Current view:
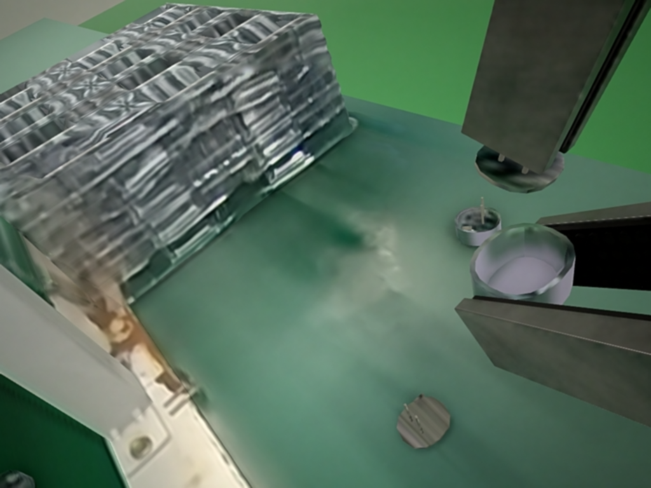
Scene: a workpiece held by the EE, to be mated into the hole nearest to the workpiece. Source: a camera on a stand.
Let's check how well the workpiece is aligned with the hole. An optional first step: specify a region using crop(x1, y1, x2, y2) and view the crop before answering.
crop(330, 100, 590, 360)
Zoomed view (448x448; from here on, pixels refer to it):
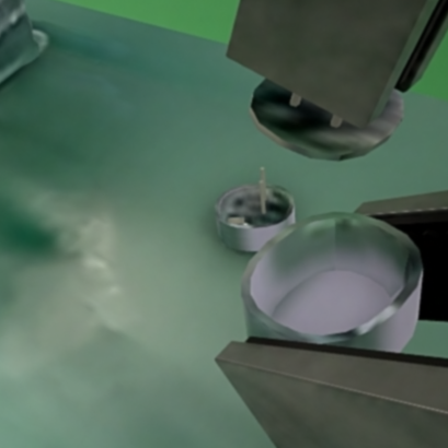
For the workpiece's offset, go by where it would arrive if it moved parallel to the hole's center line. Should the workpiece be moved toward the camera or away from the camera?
toward the camera
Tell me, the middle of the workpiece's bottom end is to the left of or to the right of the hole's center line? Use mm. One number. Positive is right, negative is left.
-0.3
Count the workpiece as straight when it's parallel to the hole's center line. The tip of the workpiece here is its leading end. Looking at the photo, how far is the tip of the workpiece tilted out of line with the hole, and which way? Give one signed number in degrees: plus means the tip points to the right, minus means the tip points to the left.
-18°
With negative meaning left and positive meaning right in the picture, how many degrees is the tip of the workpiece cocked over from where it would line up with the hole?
-18°
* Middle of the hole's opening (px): [329, 274]
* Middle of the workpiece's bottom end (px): [324, 109]
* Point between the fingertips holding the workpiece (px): [328, 49]
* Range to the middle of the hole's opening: 13.0 cm
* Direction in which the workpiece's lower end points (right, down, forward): [0.01, 0.66, 0.75]
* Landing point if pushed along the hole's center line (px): [326, 200]
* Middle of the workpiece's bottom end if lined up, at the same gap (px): [328, 182]
